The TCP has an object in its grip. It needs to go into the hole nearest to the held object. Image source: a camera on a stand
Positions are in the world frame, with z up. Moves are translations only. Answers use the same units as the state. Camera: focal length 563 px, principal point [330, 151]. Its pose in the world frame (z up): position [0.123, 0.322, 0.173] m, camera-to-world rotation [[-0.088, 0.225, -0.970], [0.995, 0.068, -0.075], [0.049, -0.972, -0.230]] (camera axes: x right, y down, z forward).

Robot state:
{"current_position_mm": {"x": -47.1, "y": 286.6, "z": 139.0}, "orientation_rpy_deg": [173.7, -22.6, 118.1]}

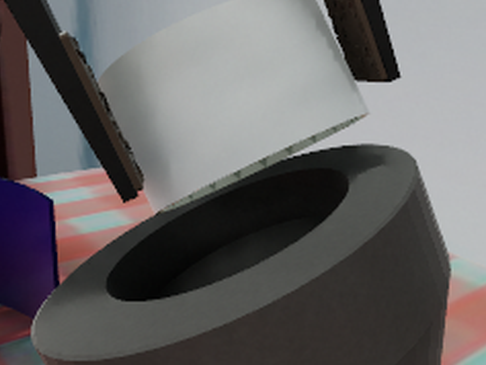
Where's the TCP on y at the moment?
286.6

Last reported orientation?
[173.7, -22.6, 118.1]
